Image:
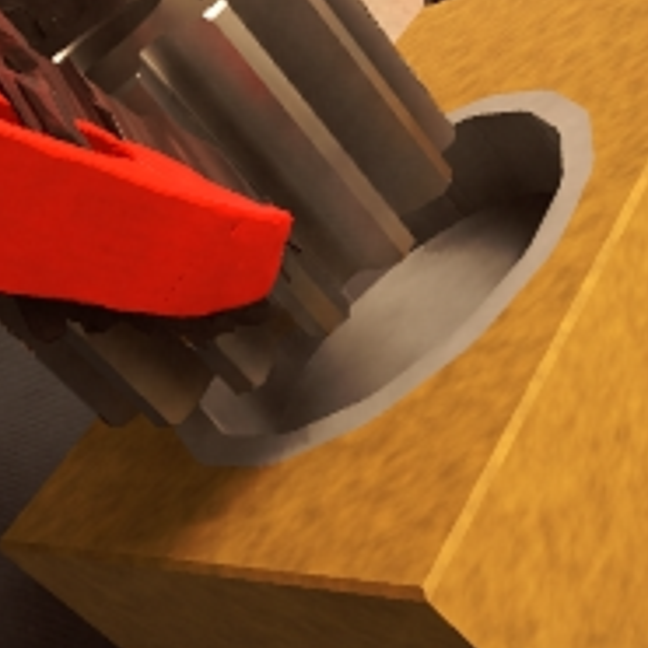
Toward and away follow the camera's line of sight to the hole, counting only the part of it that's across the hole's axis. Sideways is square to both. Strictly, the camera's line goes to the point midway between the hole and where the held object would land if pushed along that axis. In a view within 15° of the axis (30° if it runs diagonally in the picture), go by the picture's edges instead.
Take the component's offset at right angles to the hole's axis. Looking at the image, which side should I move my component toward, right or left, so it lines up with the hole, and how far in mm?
Right, 7.2 mm

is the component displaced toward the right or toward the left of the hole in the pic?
toward the left

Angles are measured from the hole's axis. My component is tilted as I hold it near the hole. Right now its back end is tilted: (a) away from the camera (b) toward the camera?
b

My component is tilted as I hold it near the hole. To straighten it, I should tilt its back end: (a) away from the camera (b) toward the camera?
a

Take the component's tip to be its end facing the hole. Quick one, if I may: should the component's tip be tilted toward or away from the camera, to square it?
Toward
